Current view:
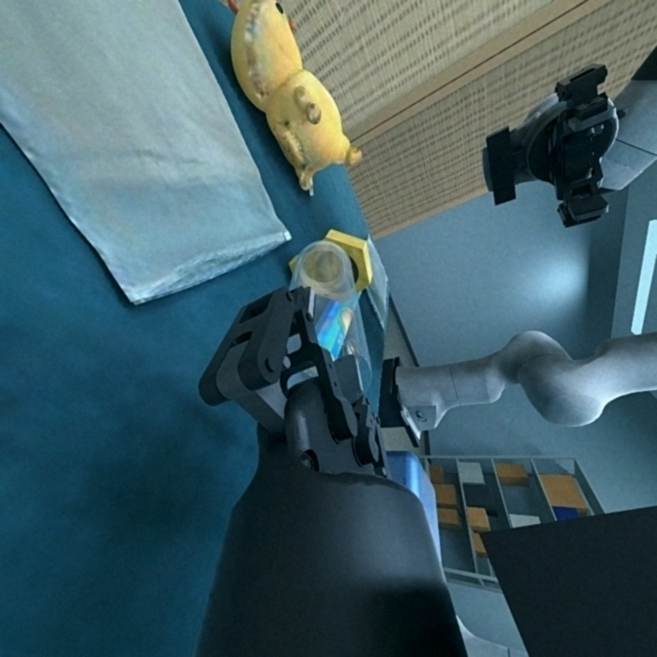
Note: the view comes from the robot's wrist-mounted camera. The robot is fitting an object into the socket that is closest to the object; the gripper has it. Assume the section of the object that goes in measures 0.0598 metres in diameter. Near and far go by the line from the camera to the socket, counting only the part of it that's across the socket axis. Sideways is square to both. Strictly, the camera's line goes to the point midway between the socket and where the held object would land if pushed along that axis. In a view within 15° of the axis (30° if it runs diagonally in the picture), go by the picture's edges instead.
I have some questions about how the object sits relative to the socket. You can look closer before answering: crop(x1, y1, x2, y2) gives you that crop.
crop(230, 180, 400, 350)
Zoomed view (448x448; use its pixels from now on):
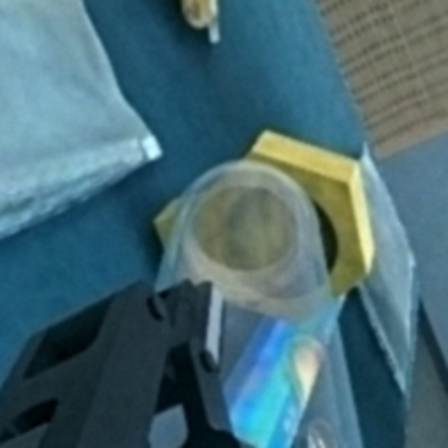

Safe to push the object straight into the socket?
Not yet. Tilt the object's back end 12 deg left and 7 deg to the far side, pivoting on its leading end. Move the object 20 mm right and 7 mm to the far side. Then slide it straight in.

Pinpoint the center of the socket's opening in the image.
(277, 245)

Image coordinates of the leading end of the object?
(245, 219)

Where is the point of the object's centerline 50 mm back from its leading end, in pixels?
(244, 266)

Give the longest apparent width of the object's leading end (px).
121 px

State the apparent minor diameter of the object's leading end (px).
115 px

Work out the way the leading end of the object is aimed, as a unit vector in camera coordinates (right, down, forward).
[-0.01, -0.61, 0.79]

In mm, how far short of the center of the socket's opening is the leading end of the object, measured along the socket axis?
7 mm

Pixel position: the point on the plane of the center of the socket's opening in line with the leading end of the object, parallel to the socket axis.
(249, 214)

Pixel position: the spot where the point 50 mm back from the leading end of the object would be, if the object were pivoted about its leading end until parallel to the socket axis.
(216, 266)
